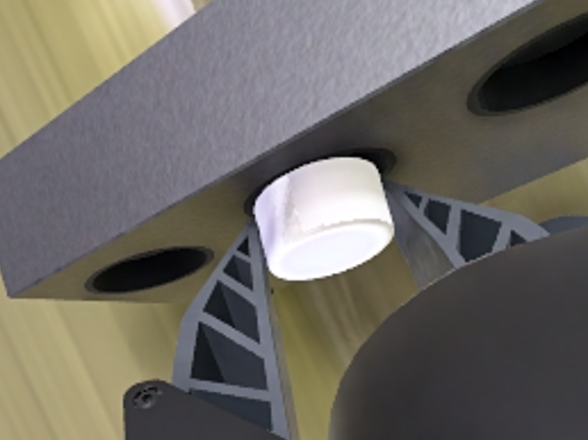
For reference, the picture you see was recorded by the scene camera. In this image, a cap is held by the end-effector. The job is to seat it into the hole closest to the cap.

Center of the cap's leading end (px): (315, 192)
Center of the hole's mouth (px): (319, 186)
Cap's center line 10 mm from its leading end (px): (327, 235)
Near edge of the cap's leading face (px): (306, 161)
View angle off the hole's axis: 72 degrees
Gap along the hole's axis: 1.9 mm
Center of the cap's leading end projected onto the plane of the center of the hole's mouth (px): (313, 183)
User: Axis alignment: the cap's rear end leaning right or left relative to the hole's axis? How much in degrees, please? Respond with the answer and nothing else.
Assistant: 0 degrees
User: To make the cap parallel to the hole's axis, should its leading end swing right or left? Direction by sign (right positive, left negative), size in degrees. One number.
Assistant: 0
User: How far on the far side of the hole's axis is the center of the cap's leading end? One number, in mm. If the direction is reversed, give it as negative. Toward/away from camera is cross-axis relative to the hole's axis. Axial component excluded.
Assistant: -3.2
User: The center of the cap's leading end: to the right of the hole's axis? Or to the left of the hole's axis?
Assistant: Left
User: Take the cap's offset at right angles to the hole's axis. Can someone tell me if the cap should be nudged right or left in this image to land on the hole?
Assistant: It should be nudged right.
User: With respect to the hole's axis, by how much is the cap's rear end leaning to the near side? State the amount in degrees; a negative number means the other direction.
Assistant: +8
